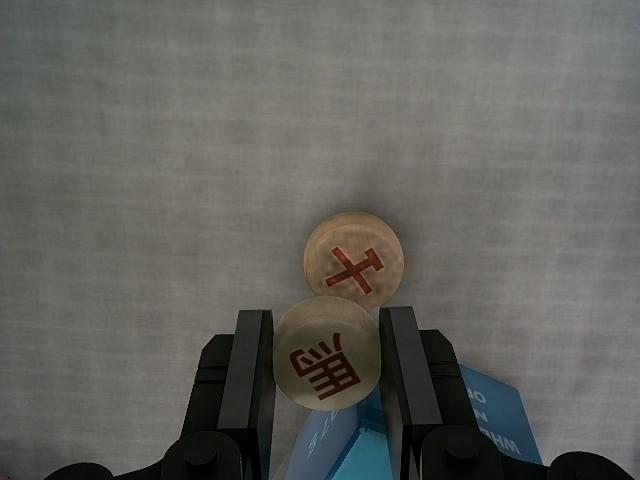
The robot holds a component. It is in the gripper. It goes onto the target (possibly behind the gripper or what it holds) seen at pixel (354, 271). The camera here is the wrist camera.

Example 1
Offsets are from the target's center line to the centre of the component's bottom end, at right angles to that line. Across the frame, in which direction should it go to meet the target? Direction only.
right
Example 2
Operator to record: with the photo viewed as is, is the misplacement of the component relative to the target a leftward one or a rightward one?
Leftward
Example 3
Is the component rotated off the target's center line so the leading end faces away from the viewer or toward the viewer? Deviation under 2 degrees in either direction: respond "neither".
neither
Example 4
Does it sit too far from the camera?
Yes.
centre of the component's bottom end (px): (326,340)
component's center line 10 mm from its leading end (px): (327,365)
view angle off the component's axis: 32 degrees
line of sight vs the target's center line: 26 degrees
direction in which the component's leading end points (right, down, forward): [-0.01, -0.39, 0.92]
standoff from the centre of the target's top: 16 mm
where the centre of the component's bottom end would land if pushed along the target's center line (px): (325,307)
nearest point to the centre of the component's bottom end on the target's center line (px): (358,301)
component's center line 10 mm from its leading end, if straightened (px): (327,365)
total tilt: 0 degrees
